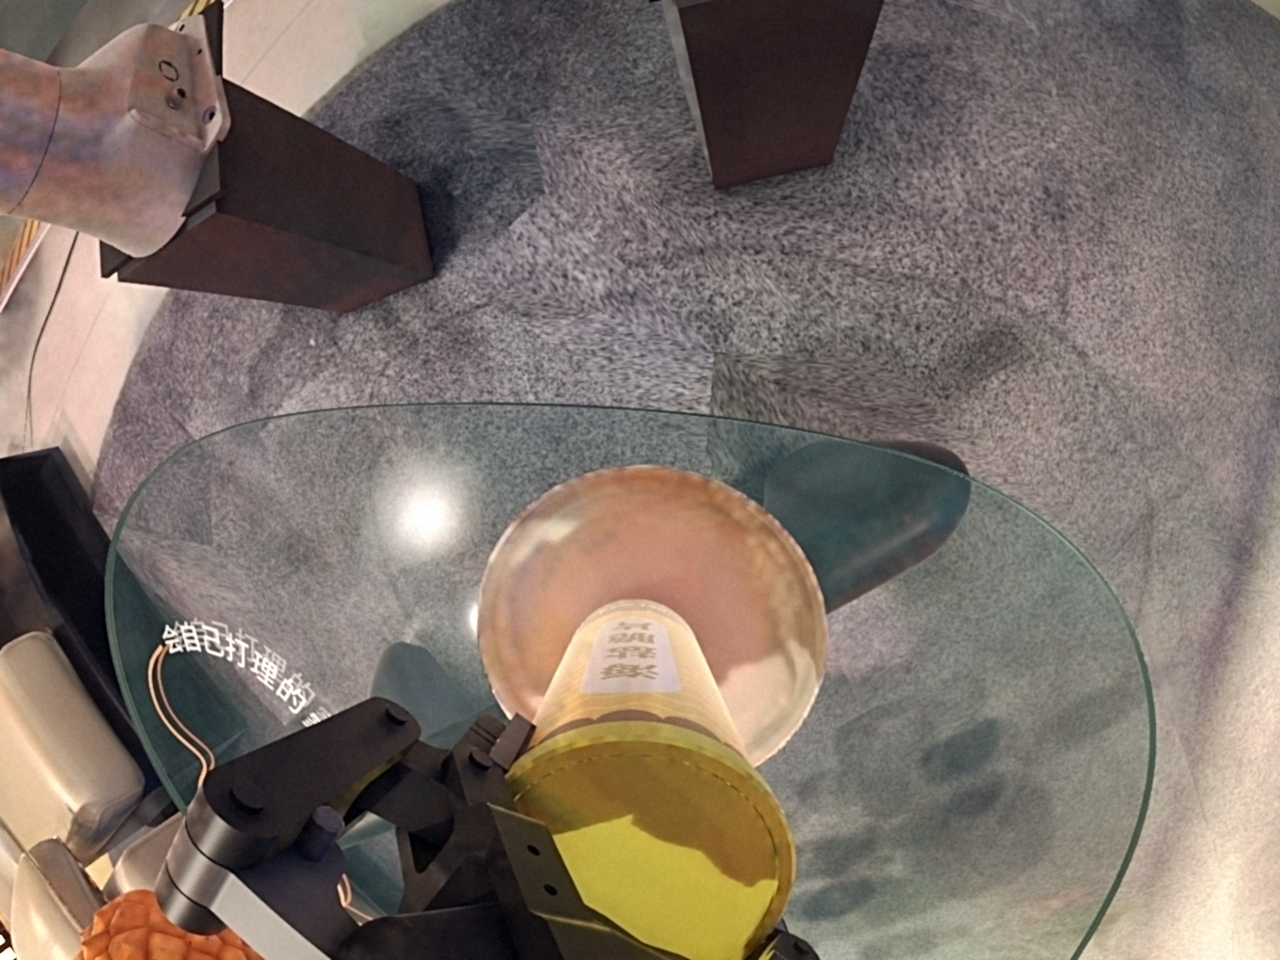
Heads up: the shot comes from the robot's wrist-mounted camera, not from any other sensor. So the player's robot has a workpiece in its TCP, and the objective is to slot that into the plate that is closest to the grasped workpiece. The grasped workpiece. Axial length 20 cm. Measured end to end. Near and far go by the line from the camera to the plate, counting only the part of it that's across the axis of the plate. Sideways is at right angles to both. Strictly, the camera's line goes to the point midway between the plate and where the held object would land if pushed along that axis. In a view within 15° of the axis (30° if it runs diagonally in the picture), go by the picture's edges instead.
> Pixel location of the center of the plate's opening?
(644, 646)

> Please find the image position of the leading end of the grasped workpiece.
(633, 664)

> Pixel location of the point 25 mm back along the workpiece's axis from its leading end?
(633, 676)

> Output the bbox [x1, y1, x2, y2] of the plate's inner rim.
[480, 471, 822, 790]

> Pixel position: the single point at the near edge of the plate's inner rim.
(713, 485)

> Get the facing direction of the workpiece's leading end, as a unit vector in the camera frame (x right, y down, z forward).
[-0.01, 0.04, 1.00]

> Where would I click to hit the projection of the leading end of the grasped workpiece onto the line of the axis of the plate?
(637, 664)

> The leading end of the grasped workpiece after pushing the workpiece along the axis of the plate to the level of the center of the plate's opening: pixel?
(641, 646)

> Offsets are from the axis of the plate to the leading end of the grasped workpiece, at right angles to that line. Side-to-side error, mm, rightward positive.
-2 mm

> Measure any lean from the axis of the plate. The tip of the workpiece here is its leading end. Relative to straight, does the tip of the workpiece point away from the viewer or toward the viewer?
away

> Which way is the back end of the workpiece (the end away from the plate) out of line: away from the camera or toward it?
Toward it

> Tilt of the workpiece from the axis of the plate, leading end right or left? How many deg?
5° left

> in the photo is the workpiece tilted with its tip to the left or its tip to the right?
left

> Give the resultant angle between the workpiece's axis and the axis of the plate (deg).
14
